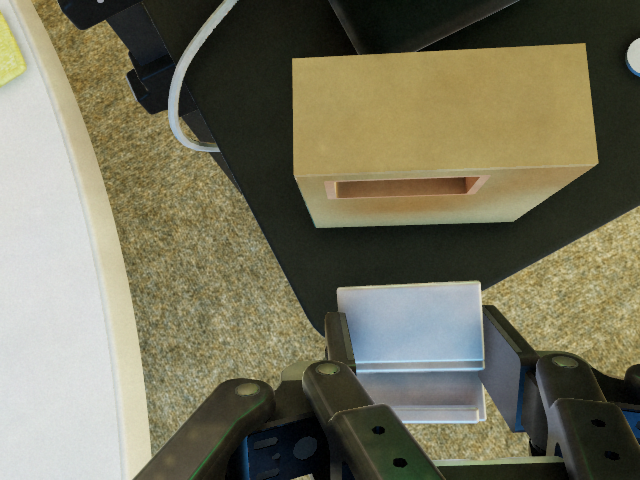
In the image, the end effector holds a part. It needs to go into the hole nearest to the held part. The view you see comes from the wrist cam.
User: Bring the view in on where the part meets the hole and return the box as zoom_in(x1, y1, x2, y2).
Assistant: zoom_in(250, 120, 610, 480)
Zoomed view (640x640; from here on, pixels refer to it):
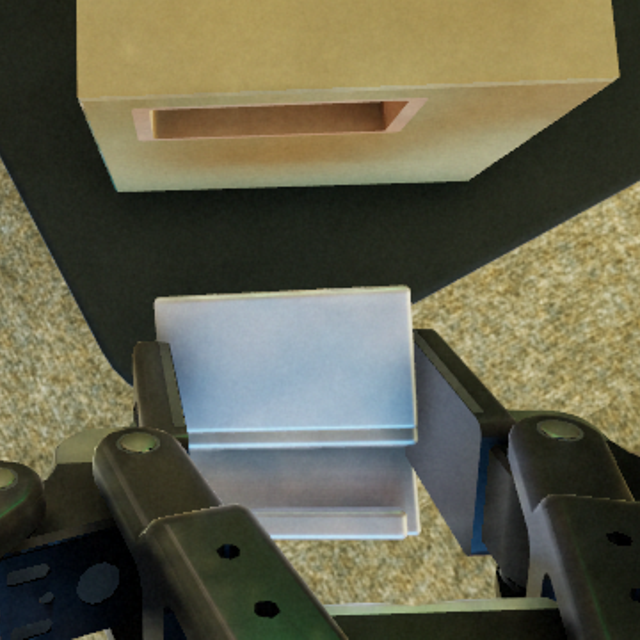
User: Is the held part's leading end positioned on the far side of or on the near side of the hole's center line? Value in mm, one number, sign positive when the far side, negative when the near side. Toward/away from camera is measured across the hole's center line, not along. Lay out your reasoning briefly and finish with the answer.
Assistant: Leading end at [280, 294], hole at [272, 121]
Gap along the axis ≈ 31.0 mm
Pushed straight in, it lands at [272, 126]
Its miss has a component of 5.4 px to the far side
Scale that way ≈ 1.39 px/mm
Offset = 5.4 / 1.39 = 3.9 mm
Final answer: 3.9
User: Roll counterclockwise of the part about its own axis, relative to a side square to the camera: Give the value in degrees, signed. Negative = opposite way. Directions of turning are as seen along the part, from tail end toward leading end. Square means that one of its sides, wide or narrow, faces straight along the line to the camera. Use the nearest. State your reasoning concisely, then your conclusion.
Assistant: Across its leading end, its midline runs from [161, 300] to [404, 288]
Square to the camera, that would run from [161, 300] to [404, 289]
So it's rolled about 2° counterclockwise
Final answer: 2
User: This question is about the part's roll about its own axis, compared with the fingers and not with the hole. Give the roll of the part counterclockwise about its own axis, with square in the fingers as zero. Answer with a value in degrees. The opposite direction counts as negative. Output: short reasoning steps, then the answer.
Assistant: Across its leading end, its midline runs from [161, 300] to [404, 288]
Square in the fingers, that would run from [160, 298] to [399, 291]
So it's rolled about 12° counterclockwise
Final answer: 12
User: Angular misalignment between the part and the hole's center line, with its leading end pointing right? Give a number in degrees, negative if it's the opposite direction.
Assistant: -1
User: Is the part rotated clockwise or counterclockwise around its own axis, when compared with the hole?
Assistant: Counterclockwise
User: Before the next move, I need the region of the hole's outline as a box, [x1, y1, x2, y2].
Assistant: [148, 100, 409, 139]
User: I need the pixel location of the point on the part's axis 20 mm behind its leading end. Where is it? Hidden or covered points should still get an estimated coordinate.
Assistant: [287, 408]
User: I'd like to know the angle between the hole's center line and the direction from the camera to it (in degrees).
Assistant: 75
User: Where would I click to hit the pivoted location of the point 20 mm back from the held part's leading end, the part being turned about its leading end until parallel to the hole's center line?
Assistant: [285, 408]
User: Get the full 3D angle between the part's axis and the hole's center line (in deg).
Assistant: 1
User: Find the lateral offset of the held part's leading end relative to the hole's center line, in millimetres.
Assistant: 3.9
